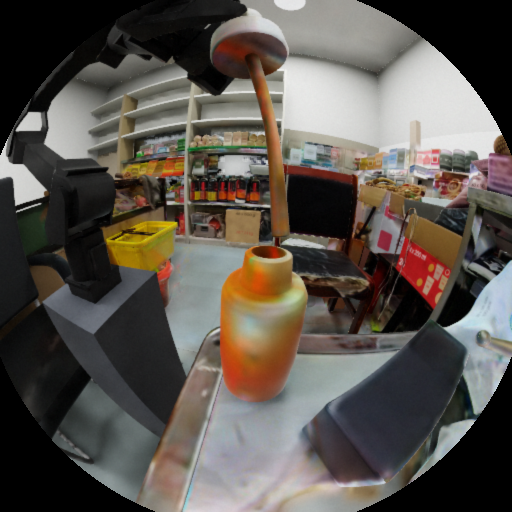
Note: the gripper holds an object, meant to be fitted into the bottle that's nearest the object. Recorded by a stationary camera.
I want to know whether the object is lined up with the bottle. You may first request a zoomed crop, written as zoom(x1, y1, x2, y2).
zoom(230, 150, 370, 290)
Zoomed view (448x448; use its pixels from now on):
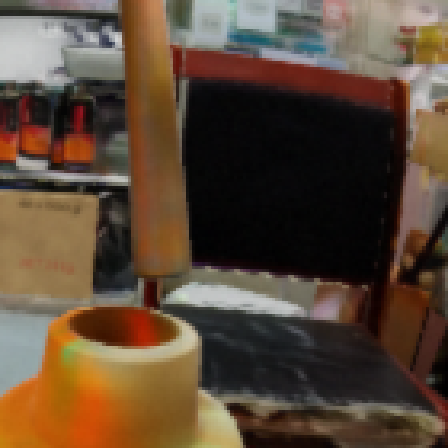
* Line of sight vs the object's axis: 83.7°
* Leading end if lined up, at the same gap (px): x=130, y=260
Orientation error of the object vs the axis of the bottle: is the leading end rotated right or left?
Right
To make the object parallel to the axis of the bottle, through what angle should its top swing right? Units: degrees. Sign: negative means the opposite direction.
11.6
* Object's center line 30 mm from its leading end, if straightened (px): x=187, y=22
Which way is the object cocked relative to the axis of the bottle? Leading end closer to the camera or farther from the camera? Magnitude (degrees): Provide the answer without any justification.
Closer, 10.8°
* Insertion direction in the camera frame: [-0.06, 0.92, 0.39]
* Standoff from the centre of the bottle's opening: 9.2 mm
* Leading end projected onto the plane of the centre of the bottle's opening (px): x=155, y=351
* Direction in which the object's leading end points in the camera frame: [0.12, 0.97, 0.19]
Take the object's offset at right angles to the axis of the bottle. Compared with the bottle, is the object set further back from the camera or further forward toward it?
Further forward
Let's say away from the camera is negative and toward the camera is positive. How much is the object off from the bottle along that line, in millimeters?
+7.2 mm
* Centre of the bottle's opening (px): x=124, y=326
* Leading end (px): x=163, y=280
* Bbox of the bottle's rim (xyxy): [70, 307, 178, 348]
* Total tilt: 15.8°
